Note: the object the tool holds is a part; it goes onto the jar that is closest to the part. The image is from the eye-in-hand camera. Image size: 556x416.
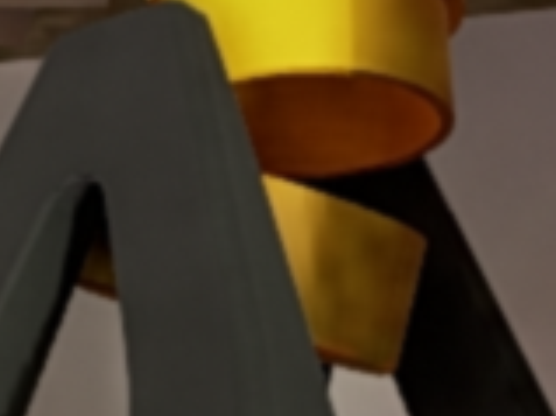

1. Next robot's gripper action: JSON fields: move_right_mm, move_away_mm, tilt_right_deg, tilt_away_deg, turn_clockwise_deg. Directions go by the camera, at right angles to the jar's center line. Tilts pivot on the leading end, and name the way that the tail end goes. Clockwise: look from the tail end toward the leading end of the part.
{"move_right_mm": 3.9, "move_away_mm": -3.8, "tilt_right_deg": 15, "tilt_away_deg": -12, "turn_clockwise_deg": 0}
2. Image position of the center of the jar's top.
(306, 126)
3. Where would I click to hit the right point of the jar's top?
(455, 126)
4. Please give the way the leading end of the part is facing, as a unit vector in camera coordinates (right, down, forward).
[0.27, -0.92, 0.29]
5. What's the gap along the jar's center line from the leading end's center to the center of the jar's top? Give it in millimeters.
4.8 mm
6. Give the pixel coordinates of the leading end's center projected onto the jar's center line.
(307, 181)
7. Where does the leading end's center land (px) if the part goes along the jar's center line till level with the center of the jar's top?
(260, 142)
